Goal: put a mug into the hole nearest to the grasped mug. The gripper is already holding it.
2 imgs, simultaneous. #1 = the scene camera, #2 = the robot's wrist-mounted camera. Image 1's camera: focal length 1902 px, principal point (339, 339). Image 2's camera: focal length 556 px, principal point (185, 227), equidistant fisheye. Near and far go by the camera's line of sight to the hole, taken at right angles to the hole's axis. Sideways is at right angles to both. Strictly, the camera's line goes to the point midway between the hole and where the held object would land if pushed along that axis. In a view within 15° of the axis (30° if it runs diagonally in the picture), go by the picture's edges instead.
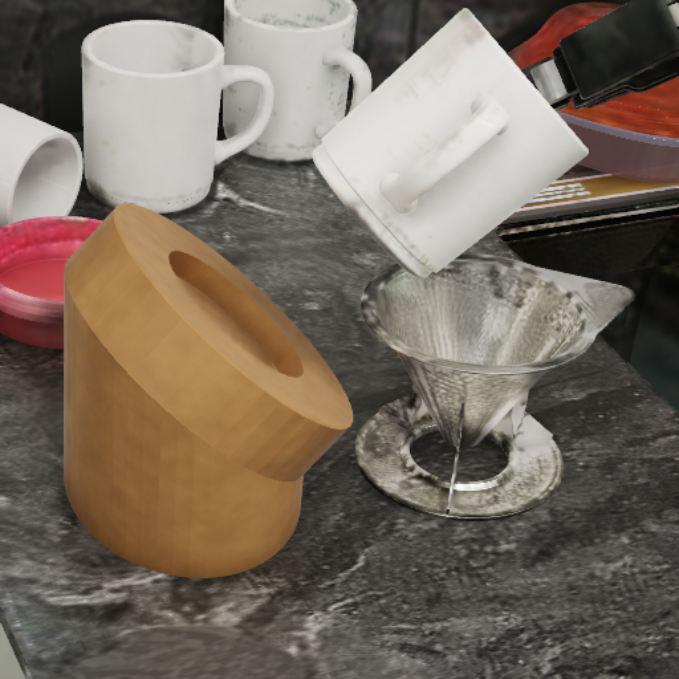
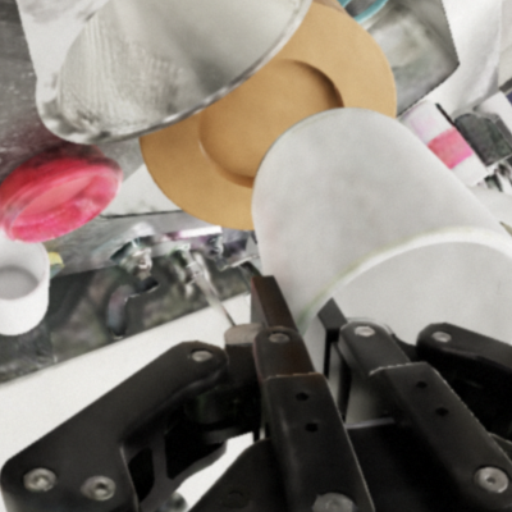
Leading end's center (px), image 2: (338, 186)
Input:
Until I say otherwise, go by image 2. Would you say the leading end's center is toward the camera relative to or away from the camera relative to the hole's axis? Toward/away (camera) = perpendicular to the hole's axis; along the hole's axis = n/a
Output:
Toward
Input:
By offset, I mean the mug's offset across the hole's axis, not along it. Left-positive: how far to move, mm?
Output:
15.1 mm
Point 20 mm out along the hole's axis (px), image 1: (267, 281)
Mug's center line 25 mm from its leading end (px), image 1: (410, 179)
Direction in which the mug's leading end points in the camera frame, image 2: [-0.04, -0.57, 0.82]
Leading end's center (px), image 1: (366, 217)
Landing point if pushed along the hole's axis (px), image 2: (294, 104)
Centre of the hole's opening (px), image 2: (273, 128)
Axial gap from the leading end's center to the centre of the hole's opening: 72.7 mm
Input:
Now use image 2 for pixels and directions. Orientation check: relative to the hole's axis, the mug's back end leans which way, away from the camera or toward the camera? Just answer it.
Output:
Toward
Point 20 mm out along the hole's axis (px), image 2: (282, 148)
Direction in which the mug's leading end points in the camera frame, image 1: [-0.75, 0.64, 0.16]
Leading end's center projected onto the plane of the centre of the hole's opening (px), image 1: (252, 336)
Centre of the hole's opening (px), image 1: (236, 313)
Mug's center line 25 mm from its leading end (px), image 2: (355, 220)
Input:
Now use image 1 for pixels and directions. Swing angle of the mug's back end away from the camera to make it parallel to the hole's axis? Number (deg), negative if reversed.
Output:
-2
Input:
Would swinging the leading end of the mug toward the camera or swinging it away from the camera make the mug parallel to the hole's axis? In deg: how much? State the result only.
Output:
Away, 2°
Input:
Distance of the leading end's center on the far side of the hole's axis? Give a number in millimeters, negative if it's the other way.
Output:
-11.6
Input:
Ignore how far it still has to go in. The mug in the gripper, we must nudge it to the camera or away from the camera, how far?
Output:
Away from the camera, 11.6 mm.
